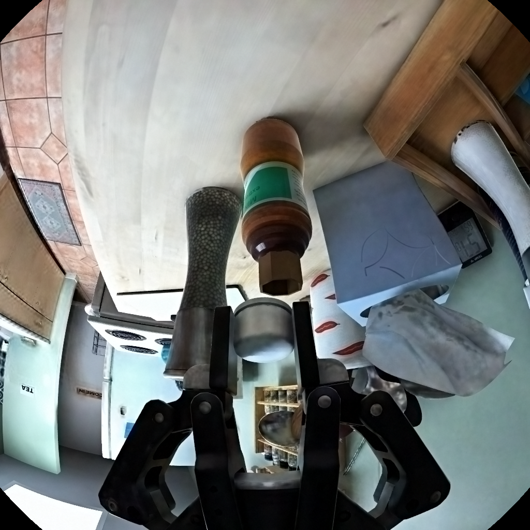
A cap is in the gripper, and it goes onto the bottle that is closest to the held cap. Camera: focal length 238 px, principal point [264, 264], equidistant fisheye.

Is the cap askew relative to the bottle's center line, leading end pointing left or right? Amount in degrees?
left, 1°
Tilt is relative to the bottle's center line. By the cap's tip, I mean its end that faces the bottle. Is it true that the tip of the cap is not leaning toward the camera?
Yes
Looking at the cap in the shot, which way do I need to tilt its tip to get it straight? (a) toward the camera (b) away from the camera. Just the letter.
a
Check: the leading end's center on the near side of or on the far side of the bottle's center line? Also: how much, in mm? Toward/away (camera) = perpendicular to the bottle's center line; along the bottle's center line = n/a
near side, 4 mm
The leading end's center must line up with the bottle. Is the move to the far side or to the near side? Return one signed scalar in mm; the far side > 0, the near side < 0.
4
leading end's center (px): [263, 316]
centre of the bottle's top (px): [281, 287]
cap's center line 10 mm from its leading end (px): [263, 333]
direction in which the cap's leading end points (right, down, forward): [-0.03, -0.65, 0.76]
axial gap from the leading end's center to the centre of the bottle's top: 17 mm
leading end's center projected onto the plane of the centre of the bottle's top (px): [262, 286]
